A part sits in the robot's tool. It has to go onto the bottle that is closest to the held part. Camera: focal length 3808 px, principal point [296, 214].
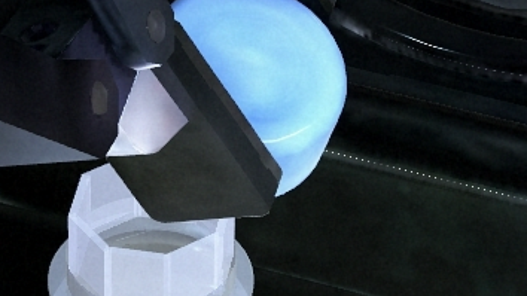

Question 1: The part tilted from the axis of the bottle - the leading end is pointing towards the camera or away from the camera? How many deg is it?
Away, 19 deg

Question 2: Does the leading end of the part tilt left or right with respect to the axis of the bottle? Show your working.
Leading end at [226, 113]
10 mm back along its center line: [242, 80]
If it were straight, that would be at [227, 63]
The difference has a component of 15.3 px right
At about 6.55 px/mm, that's 15.3 / 6.55 = 2.3 mm
Its rear end leans asin(2.3 / 10) = 13° that way, so its leading end points left
Final answer: Left

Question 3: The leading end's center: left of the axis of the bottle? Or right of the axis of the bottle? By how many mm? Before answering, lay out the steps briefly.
Leading end at [226, 113], bottle at [151, 205]
Gap along the axis ≈ 19.6 mm
Pushed straight on, it lands at [224, 209]
Its miss has a component of 73.1 px right
Scale that way ≈ 6.33 px/mm
Offset = 73.1 / 6.33 = 11.5 mm
Final answer: Right, 11.5 mm
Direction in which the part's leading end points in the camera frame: [-0.26, 0.49, 0.83]
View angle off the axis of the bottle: 49 deg
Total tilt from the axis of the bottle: 23 deg
